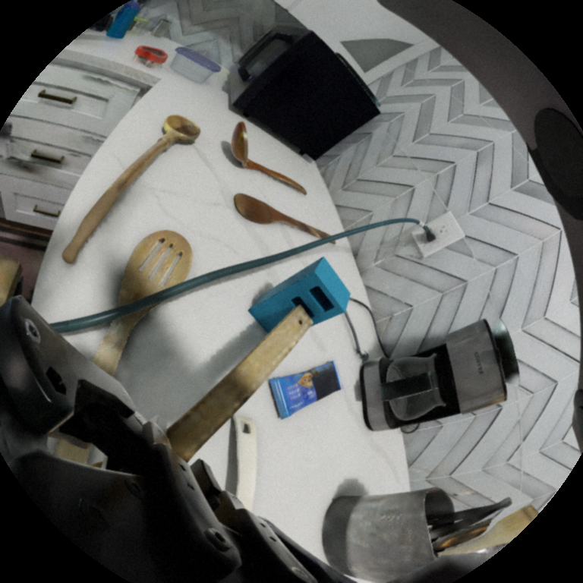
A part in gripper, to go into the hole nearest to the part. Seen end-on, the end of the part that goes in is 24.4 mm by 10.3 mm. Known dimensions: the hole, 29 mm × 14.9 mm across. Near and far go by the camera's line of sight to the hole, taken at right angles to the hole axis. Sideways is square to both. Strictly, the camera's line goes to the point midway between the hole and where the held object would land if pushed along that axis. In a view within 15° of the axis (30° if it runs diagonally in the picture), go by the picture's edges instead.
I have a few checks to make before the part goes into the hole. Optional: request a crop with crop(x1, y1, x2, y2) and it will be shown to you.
crop(240, 280, 350, 390)
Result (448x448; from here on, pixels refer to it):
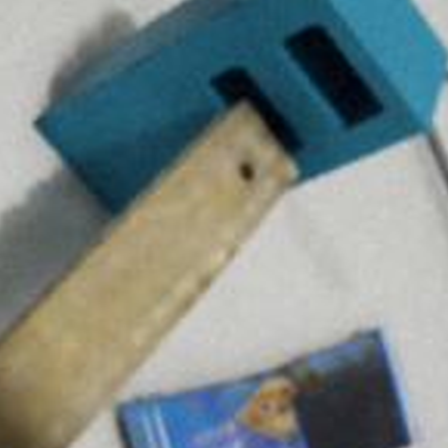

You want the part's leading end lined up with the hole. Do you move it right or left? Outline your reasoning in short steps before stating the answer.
Leading end at [262, 141], hole at [252, 116]
Gap along the axis ≈ 6.3 mm
Pushed straight in, it lands at [269, 127]
Its miss has a component of 20.2 px right
Scale that way ≈ 3.84 px/mm
Offset = 20.2 / 3.84 = 5.3 mm
=> Left

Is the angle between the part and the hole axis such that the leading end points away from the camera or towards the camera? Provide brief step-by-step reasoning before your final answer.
If it were straight, the part would be seen about 42° from end-on
It's seen about 37° from end-on
Its back end leans 42 - 37 = 5° towards the camera, so its leading end points away from the camera
=> Away

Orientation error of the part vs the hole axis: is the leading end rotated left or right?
Right
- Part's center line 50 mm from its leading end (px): [164, 244]
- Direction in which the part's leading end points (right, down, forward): [0.46, -0.36, 0.81]
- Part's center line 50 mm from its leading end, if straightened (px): [189, 277]
